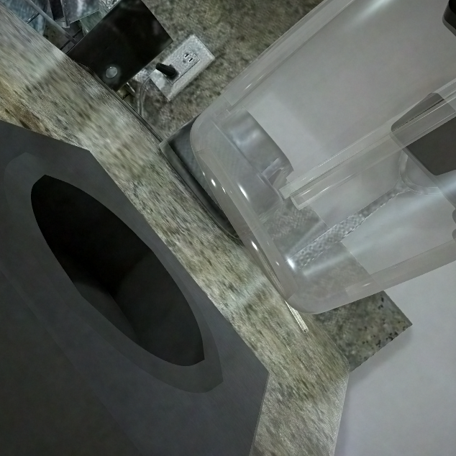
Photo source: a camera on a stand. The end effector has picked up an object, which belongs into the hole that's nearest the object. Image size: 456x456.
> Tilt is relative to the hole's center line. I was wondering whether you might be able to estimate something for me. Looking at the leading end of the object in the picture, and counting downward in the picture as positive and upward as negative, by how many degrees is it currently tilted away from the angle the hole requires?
-9°

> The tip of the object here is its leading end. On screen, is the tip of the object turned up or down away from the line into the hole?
up

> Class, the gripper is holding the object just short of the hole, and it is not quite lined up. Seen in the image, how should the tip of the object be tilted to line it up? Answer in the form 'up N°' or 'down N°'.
down 9°

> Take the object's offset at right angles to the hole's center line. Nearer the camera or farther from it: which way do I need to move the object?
Farther from it.

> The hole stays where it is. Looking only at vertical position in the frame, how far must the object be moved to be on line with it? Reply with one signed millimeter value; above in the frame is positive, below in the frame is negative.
+13 mm
